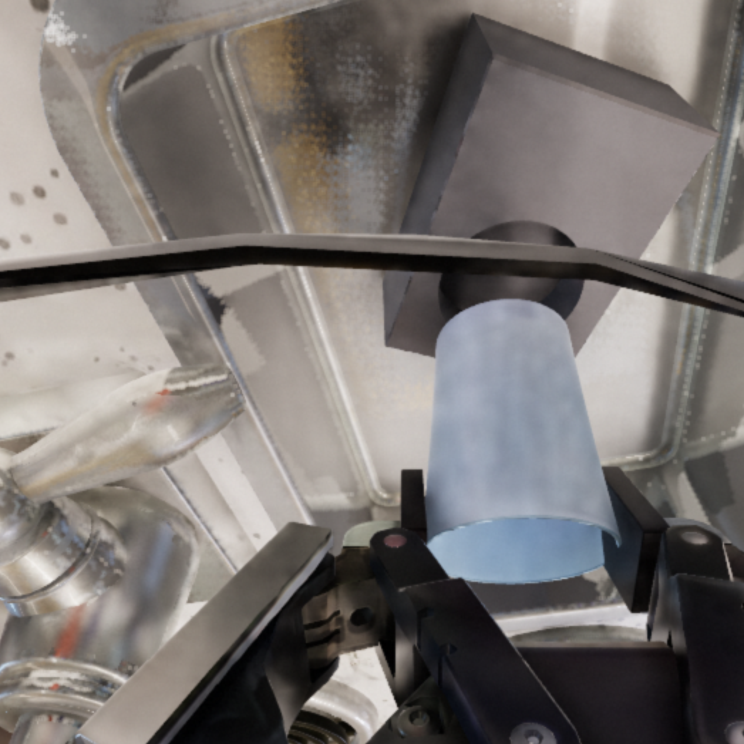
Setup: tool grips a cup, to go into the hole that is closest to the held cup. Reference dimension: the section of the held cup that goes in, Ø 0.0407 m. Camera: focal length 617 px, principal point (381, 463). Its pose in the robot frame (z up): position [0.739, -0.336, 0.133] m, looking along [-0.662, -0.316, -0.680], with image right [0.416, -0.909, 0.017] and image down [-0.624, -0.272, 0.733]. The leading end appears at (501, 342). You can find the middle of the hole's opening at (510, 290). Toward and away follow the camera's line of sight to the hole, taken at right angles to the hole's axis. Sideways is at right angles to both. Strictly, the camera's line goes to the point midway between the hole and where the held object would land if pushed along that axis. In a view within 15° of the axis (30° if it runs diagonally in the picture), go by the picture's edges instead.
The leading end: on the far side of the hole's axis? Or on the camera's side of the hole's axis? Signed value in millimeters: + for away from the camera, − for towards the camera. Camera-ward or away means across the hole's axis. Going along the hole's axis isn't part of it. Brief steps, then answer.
Leading end at (501, 342), hole at (510, 290)
Gap along the axis ≈ 11.2 mm
Pushed straight in, it lands at (495, 320)
Its miss has a component of 24.5 px away from the camera
Scale that way ≈ 2.76 px/mm
Offset = 24.5 / 2.76 = 8.9 mm
=> 8.9

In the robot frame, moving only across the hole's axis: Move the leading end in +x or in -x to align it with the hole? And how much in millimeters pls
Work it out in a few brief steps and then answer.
Move right ≈ 6.5 mm, along [0.71, -0.70, 0.00]
Move away from the camera ≈ -8.9 mm, along [-0.70, -0.71, 0.00]
x: 6.5 × 0.71 + -8.9 × -0.7 = 10.8 mm
=> +x, 10.8 mm

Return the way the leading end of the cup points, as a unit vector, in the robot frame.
[0.26, 0.07, -0.96]

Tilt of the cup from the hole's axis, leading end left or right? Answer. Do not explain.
Right

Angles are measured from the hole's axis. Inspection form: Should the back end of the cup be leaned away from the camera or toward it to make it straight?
The back end should be leaned 13° toward the camera.

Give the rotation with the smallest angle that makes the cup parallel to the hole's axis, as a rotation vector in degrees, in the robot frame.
[-4, 15, 0]

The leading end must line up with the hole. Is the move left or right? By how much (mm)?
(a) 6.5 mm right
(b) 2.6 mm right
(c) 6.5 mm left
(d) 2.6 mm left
a

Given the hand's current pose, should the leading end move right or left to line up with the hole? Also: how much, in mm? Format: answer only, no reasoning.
Right, 6.5 mm

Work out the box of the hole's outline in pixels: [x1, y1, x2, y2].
[438, 220, 584, 348]

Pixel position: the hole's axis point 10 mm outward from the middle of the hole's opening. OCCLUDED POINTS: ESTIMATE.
(516, 308)

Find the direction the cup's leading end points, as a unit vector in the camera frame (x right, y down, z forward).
[0.03, -0.88, 0.47]

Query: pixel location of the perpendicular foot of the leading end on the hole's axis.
(516, 311)

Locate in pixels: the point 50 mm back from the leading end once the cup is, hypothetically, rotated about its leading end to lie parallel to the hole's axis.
(532, 465)
